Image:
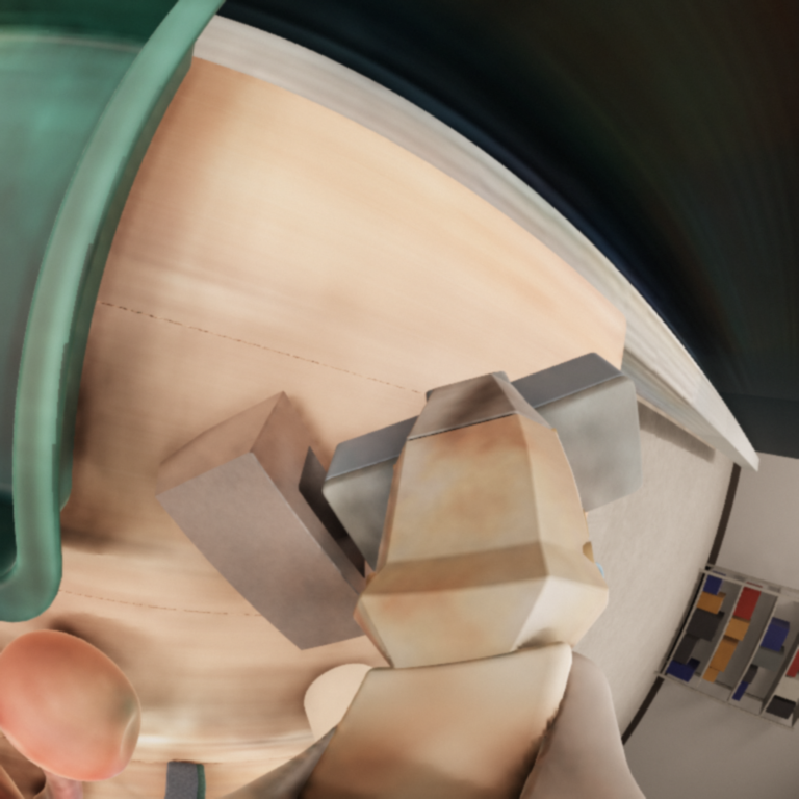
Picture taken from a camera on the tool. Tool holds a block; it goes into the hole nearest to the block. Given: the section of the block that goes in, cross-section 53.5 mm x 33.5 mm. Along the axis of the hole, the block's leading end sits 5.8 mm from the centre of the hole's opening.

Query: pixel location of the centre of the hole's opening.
[336, 513]
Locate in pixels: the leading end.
[353, 511]
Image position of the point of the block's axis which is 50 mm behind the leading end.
[462, 479]
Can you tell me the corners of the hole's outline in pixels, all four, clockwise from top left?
[309, 445], [364, 529], [365, 579], [297, 488]
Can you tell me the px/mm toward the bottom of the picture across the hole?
2.3
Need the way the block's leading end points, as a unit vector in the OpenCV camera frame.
[-0.92, 0.33, 0.19]
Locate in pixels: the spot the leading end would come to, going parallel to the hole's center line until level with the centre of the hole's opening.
[342, 516]
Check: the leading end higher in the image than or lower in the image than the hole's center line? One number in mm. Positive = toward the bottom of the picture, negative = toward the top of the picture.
2.2
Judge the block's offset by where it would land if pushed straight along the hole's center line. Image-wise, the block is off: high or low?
Low
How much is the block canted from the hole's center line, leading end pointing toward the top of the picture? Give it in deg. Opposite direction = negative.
6
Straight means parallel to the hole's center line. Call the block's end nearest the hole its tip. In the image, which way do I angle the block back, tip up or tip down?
Tip down
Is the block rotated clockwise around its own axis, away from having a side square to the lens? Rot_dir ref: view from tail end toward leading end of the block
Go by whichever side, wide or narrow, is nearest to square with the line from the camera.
no
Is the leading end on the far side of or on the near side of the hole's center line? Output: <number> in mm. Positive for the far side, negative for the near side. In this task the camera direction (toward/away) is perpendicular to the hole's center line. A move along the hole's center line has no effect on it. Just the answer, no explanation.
5.9
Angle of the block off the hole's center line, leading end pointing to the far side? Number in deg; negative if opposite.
5
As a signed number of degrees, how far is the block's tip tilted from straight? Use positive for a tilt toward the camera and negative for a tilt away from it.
-5°
